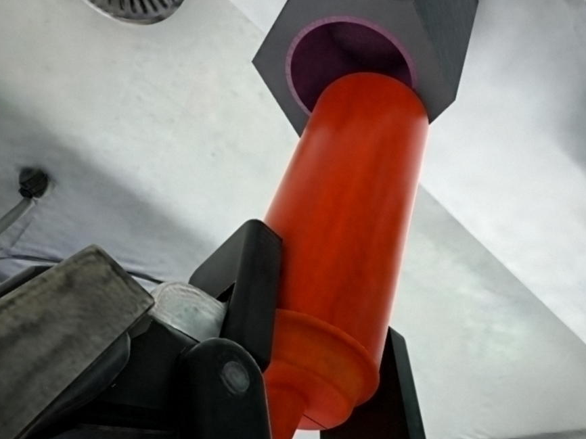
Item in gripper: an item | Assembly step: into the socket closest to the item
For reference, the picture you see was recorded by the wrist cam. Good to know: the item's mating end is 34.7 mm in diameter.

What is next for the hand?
Tilt the item's back end 3° away from the camera, pivoting on its leading end. Move the item 10.6 mm left and 7.6 mm towards the camera. Then guide it straight in.
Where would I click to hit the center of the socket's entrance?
(350, 81)
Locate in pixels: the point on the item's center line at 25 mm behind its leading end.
(354, 176)
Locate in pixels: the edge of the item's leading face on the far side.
(352, 164)
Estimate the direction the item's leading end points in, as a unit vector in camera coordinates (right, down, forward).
[0.22, -0.70, 0.68]
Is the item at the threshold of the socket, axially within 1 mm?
No
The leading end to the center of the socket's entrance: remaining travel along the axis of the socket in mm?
4.4 mm
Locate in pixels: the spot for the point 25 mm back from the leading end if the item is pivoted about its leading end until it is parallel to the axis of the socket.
(349, 178)
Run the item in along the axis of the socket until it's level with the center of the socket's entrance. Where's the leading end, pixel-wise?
(374, 115)
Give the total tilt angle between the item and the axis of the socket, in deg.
4
